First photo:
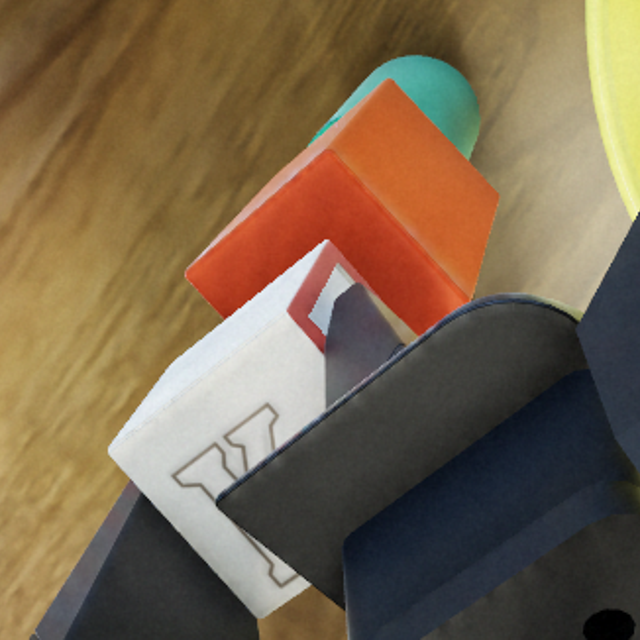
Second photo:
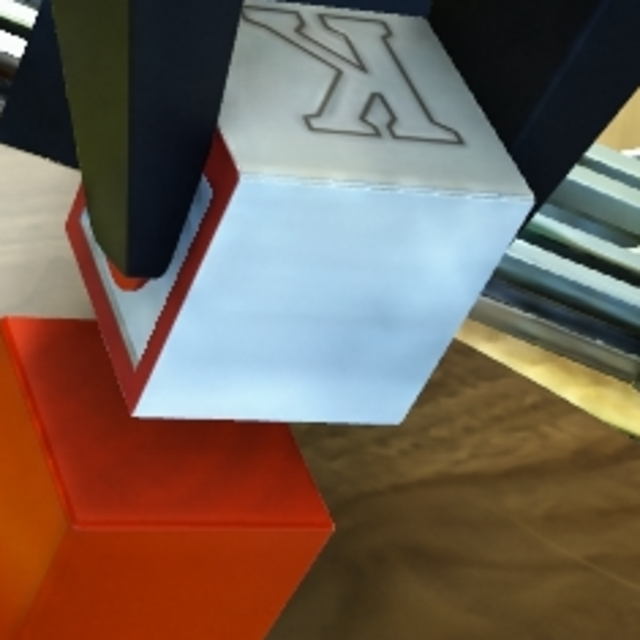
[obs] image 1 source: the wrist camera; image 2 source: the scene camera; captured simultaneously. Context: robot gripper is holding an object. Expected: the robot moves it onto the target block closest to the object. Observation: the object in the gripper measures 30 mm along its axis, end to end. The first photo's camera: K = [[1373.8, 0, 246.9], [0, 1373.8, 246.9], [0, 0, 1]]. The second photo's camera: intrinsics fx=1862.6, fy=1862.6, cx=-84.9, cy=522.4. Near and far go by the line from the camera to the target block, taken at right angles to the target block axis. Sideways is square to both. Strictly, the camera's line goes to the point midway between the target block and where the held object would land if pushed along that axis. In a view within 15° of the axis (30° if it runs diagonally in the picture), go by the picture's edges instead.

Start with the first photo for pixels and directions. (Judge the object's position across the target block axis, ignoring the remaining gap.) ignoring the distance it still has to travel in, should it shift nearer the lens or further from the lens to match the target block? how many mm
nearer the lens, 10 mm
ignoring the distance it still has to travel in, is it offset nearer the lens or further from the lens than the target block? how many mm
further from the lens, 10 mm
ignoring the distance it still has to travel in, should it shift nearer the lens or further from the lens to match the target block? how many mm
nearer the lens, 10 mm
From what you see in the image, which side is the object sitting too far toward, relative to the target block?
The right
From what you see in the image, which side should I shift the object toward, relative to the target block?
The left
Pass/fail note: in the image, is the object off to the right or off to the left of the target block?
Off to the right
